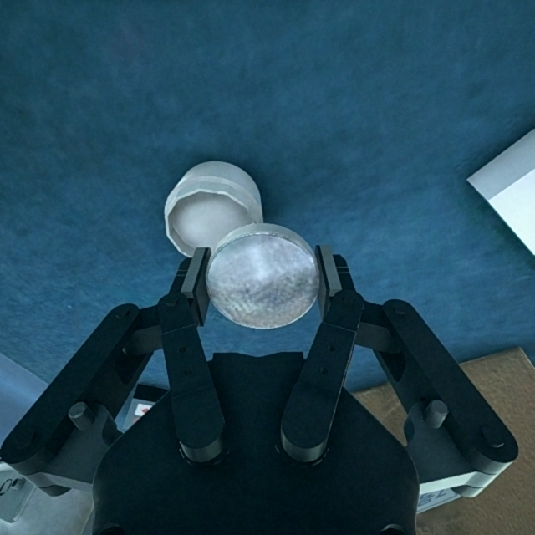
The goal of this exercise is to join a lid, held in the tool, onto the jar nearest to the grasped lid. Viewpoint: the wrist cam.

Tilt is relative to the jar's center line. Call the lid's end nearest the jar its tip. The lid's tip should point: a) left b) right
a

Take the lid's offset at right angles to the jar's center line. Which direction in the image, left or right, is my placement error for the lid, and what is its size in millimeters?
Right, 29.8 mm

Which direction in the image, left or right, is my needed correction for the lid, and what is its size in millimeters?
Left, 29.8 mm

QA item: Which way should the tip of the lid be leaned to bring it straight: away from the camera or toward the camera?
The tip should be leaned 12° toward the camera.

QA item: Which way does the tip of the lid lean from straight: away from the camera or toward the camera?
The tip leans 12° away from the camera.

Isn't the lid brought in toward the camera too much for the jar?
No

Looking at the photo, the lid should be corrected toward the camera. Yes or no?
Yes
